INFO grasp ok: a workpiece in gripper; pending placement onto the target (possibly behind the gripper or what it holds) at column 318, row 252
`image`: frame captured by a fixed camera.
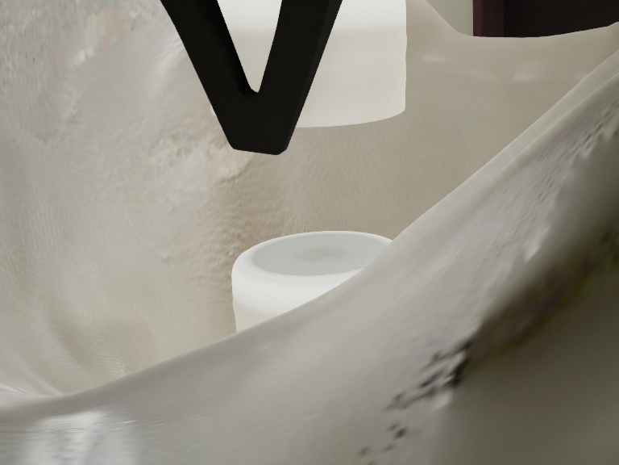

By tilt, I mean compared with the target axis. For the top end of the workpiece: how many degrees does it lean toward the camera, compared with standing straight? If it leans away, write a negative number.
+3°

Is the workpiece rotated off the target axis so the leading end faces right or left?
left
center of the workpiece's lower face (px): (307, 107)
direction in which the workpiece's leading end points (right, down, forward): [0.02, 0.94, 0.34]
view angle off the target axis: 72°
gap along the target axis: 42 mm
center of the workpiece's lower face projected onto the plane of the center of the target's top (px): (318, 252)
